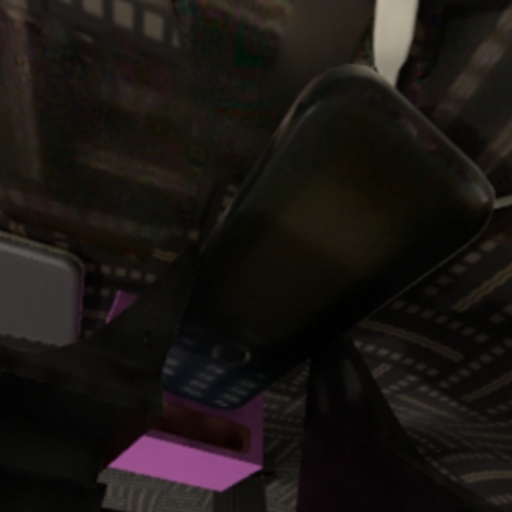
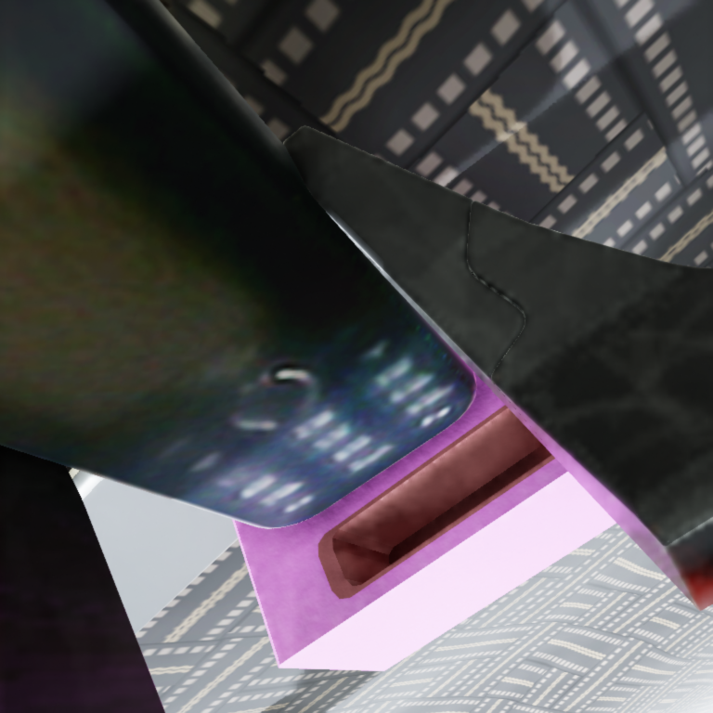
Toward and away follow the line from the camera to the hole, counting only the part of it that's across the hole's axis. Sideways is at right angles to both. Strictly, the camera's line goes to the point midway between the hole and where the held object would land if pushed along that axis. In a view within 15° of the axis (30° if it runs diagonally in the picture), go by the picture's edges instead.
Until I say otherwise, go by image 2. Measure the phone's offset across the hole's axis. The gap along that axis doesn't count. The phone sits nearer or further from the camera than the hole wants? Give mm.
Further, 17.4 mm.
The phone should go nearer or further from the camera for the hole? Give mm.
Nearer, 17.4 mm.
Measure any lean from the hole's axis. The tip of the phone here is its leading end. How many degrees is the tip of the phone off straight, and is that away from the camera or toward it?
3.2°, away from the camera
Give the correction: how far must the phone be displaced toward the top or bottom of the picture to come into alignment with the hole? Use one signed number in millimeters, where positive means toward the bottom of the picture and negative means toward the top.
+0.9 mm
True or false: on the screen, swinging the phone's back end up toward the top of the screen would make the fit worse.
True
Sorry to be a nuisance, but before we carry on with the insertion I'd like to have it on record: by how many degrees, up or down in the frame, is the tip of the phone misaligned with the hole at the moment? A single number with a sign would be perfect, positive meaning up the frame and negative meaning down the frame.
-2.1°
